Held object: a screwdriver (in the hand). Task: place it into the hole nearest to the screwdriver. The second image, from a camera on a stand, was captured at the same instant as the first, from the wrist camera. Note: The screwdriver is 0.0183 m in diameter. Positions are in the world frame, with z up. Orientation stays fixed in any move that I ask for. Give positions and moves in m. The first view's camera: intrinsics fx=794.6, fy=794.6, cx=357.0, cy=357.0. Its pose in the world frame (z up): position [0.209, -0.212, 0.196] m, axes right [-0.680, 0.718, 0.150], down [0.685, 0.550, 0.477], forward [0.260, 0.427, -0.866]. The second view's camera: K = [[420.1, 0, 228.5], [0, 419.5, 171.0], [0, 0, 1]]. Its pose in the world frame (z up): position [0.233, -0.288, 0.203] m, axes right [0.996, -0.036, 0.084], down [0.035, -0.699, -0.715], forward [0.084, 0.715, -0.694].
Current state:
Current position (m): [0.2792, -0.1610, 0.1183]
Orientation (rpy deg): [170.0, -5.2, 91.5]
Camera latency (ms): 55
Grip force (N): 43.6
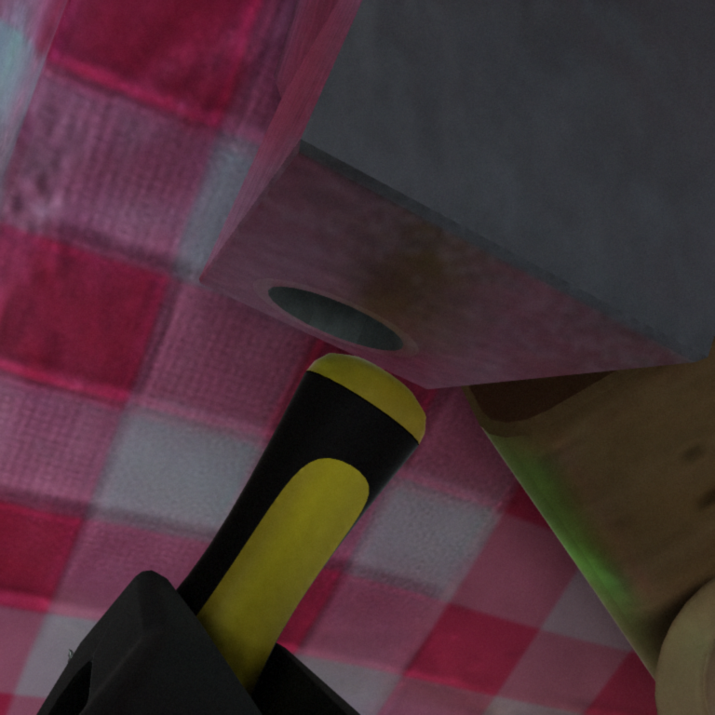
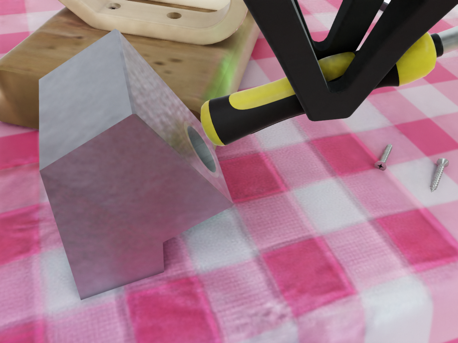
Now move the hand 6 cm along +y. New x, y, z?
[0.2792, -0.1010, 0.1183]
